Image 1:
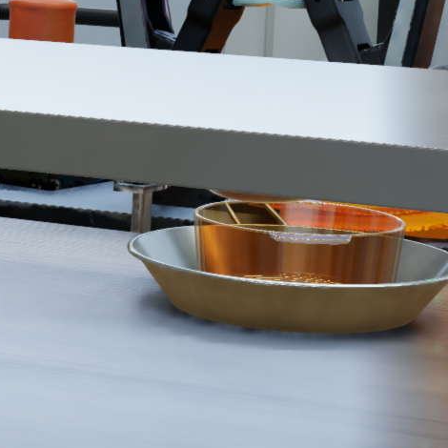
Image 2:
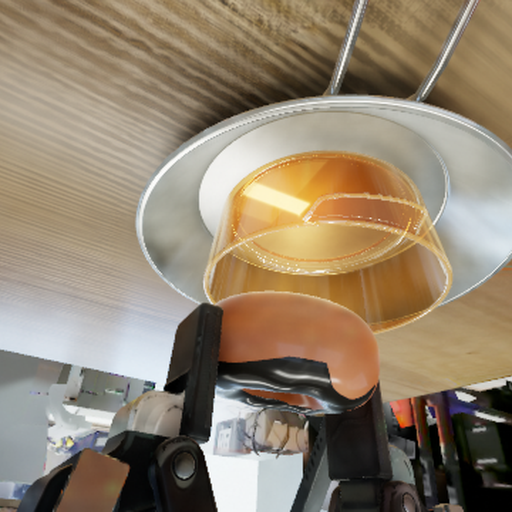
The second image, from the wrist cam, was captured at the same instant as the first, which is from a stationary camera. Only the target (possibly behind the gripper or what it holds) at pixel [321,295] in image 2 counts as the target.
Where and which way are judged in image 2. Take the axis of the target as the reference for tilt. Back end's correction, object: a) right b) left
a

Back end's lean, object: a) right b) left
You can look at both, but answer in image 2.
b

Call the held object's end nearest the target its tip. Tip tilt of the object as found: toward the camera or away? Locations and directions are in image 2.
As found, the tip is tilted 6° toward the camera.

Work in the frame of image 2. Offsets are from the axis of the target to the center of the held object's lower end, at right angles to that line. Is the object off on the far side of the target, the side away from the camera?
No

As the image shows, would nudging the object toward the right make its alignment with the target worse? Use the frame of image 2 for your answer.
No

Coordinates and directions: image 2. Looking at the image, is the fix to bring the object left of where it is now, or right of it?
The fix is to bring it right.
